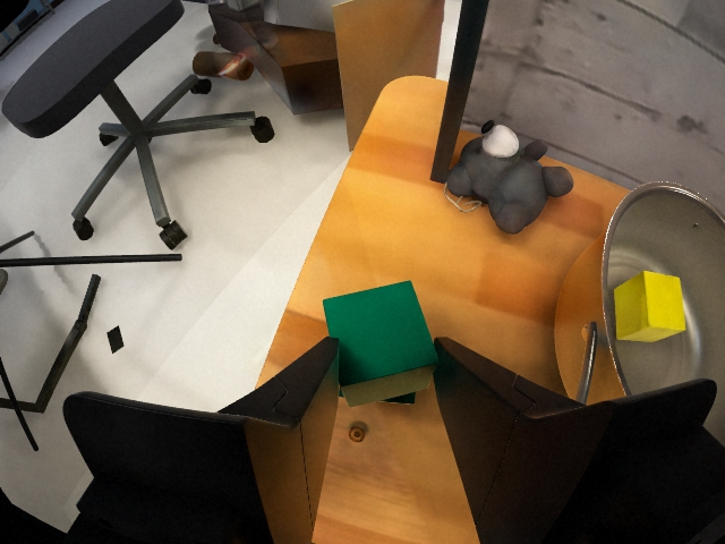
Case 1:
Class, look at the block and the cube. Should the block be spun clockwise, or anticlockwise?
clockwise
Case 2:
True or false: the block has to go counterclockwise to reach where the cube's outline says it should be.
False.
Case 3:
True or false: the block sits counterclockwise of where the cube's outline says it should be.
True.
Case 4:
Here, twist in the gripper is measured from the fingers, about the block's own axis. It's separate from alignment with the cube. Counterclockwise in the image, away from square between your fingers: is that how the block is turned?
Yes
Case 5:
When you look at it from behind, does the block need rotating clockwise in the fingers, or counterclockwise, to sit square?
clockwise
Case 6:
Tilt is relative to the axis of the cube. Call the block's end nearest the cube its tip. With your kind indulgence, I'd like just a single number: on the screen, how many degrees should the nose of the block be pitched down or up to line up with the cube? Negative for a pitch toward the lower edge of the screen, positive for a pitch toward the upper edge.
+13°
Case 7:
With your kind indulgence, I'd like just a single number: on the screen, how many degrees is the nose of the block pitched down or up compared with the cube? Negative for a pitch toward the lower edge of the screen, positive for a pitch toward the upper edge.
-13°
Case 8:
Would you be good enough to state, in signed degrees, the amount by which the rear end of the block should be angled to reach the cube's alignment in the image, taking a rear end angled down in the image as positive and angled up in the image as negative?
+13°
